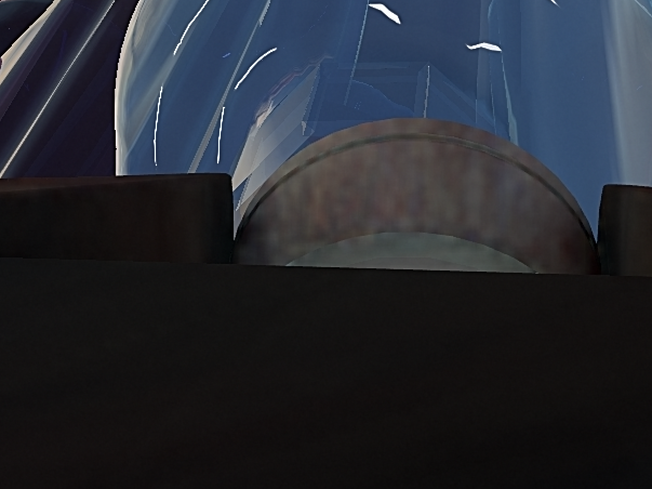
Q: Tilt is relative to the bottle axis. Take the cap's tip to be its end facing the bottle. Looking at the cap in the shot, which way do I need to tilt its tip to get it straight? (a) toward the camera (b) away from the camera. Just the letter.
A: b

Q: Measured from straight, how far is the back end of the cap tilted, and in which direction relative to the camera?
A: 3.2°, away from the camera

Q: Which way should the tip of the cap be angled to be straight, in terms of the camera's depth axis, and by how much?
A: Away from the camera, 3.2°

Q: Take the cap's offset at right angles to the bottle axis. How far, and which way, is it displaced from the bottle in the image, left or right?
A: 4.3 mm right

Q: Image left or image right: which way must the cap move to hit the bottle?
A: Image left

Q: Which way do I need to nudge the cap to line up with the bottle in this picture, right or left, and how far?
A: Left, 4.3 mm

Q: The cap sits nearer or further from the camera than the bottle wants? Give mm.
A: Further, 1.2 mm.
